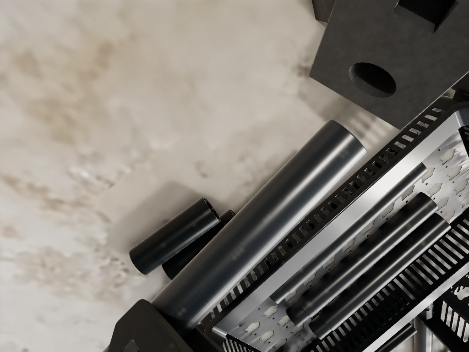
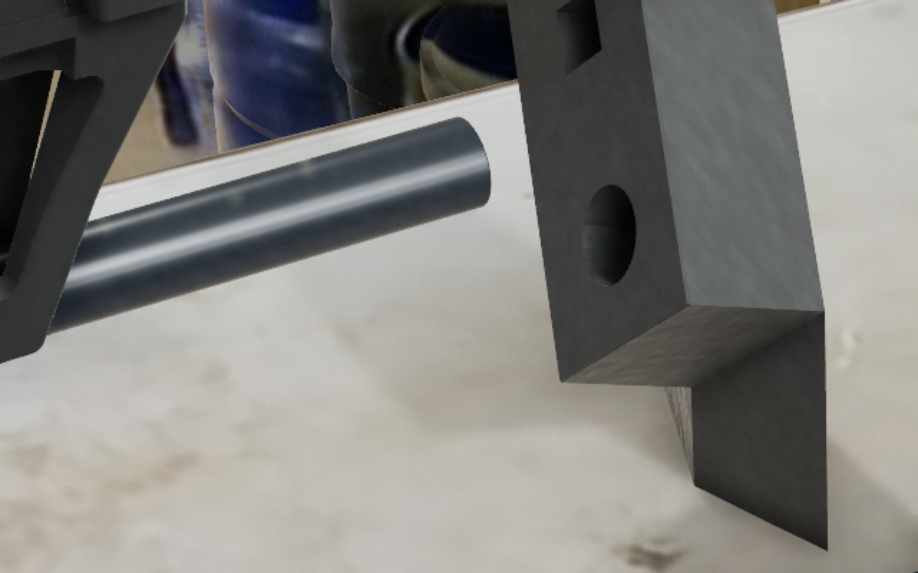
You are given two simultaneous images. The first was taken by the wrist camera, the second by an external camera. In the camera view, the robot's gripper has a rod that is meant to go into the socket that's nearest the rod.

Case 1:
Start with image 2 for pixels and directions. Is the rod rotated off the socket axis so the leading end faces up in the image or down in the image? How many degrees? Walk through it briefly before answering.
Leading end at (469, 161)
50 mm back along its center line: (223, 233)
If it were straight, that would be at (225, 144)
The difference has a component of 88.5 px down in the image
At about 5.61 px/mm, that's 88.5 / 5.61 = 15.8 mm
Its tail end leans asin(15.8 / 50) = 18° that way, so its leading end points up in the image
Answer: up, 18°
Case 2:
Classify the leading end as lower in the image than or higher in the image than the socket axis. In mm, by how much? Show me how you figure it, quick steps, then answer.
Leading end at (469, 161), socket at (608, 235)
Gap along the axis ≈ 30.3 mm
Pushed straight in, it lands at (609, 171)
Its miss has a component of 63.8 px up in the image
Scale that way ≈ 5.31 px/mm
Offset = 63.8 / 5.31 = 12.0 mm
Answer: higher, 12.0 mm
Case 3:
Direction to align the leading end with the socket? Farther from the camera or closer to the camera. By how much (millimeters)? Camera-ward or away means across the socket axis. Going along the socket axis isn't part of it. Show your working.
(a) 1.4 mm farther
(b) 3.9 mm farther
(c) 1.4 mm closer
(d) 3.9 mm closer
Image 2: leading end at (469, 161), socket at (608, 235)
Image 1: leading end at (348, 136), socket at (371, 80)
Let g be the gap along the axis, d the offset away from image 2's camera, and s the offset downward in image 2
s ≈ -12.0 mm
In image 2 it looks 26.4 mm out along the axis: 0.85 g + 0.53 d + 0.01 s = 26.4
In image 1 it looks 3.5 mm across the axis (right is positive): -0.92 d - 0.4 s = 3.5
Solving: g = 30.3 mm, d = 1.4 mm
Answer: c
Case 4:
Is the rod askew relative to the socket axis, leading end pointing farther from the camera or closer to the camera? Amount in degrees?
closer, 5°
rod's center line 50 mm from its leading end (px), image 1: (245, 240)
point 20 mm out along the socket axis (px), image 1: (345, 121)
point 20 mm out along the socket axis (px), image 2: (517, 230)
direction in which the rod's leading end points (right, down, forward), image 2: [0.88, -0.27, 0.39]
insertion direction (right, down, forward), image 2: [0.87, 0.04, 0.49]
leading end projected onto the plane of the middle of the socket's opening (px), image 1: (391, 69)
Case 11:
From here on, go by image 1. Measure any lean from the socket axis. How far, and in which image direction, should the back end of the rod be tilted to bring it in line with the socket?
12° to the right
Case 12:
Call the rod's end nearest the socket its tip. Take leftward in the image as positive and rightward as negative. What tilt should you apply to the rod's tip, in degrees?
12°
